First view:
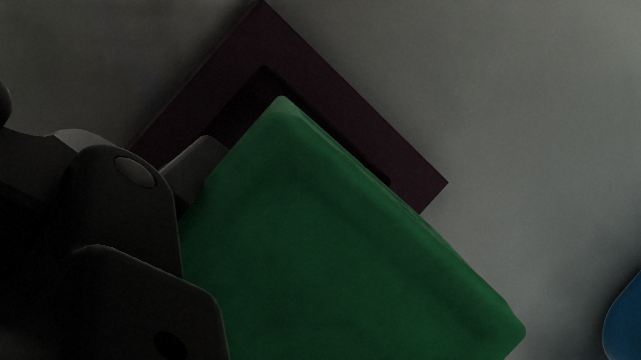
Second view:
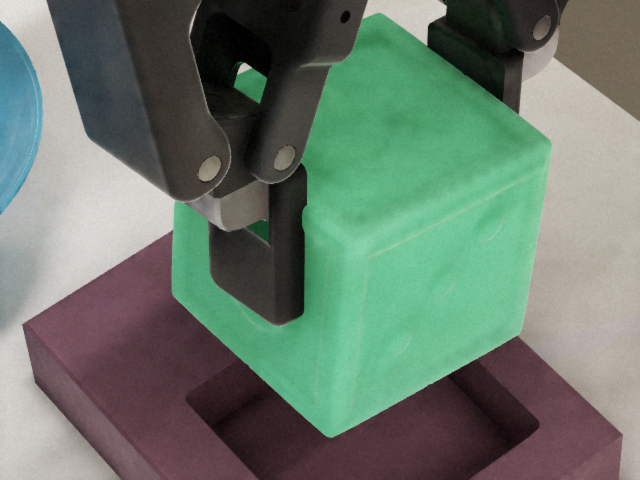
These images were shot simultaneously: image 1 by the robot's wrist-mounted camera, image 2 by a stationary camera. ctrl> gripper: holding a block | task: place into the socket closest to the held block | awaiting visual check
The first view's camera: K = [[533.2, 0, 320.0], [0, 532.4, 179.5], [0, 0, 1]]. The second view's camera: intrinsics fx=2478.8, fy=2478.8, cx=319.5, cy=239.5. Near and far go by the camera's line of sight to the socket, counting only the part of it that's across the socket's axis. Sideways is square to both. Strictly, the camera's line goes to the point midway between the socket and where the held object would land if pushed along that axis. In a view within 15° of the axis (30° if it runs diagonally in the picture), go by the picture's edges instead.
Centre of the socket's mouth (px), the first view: (270, 194)
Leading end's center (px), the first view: (290, 244)
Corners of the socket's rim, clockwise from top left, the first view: (263, 60), (393, 181), (276, 311), (133, 208)
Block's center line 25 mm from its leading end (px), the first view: (290, 284)
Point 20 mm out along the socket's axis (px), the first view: (282, 215)
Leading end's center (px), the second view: (345, 315)
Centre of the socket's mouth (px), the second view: (361, 410)
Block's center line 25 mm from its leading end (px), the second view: (352, 226)
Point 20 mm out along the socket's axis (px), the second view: (359, 358)
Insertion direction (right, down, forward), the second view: [0.04, 0.62, 0.78]
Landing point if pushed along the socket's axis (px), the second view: (350, 407)
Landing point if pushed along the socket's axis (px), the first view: (269, 202)
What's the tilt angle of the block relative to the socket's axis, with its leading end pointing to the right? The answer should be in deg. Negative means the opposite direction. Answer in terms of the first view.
+8
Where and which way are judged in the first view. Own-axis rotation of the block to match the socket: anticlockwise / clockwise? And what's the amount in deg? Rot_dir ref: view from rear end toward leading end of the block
1 deg clockwise
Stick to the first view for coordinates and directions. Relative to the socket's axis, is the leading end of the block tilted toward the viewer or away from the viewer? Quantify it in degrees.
8 deg away
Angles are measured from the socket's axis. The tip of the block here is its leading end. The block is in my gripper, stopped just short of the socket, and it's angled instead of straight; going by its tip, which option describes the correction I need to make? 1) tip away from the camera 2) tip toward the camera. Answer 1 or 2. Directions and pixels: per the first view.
2
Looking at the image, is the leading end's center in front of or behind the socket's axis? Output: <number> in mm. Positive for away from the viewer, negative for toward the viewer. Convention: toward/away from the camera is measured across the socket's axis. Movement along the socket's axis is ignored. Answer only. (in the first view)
+2
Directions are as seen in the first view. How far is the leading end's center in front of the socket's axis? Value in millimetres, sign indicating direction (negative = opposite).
-2
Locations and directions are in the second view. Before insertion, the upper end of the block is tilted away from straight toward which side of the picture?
Right
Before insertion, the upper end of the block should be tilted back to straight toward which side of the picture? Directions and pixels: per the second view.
Left
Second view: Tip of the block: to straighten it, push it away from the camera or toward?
Away
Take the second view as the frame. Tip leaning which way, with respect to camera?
Toward the camera.
